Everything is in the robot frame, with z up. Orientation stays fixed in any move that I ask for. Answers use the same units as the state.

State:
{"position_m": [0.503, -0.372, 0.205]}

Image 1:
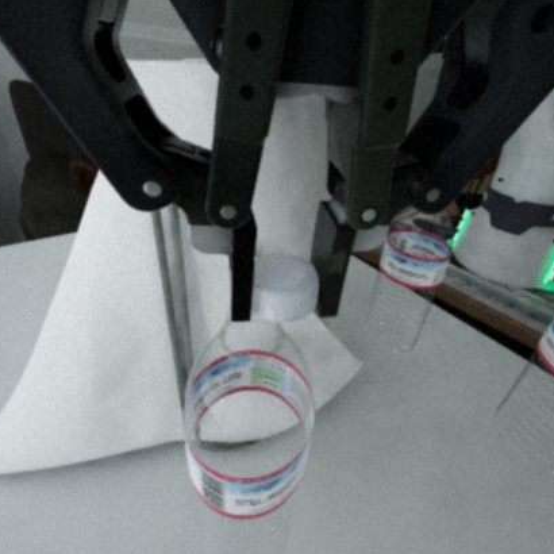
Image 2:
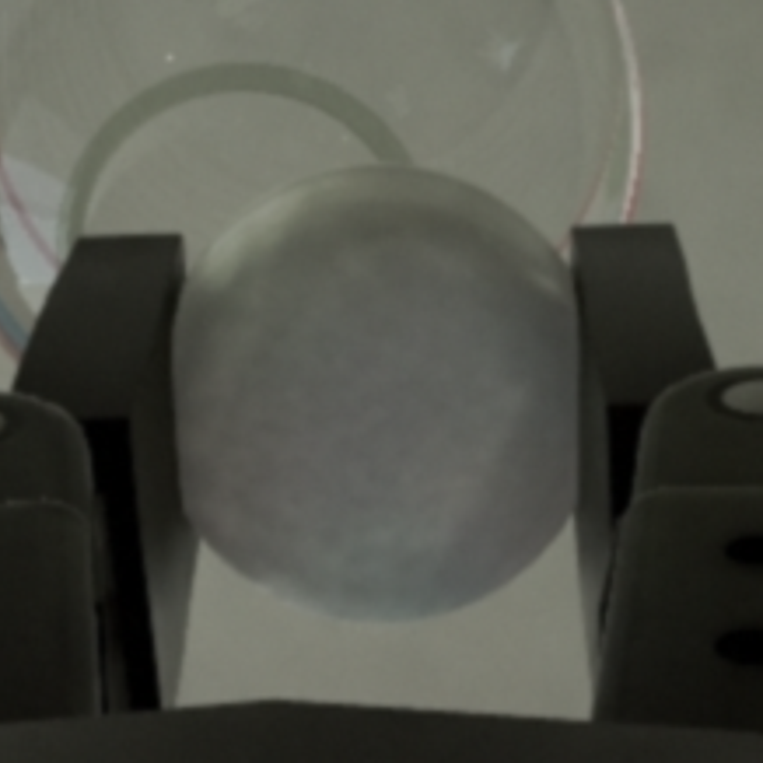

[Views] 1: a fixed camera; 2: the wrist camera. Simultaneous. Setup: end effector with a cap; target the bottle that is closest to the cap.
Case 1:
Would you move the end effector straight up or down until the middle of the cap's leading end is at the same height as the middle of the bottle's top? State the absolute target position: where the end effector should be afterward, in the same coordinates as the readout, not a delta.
[0.503, -0.372, 0.193]
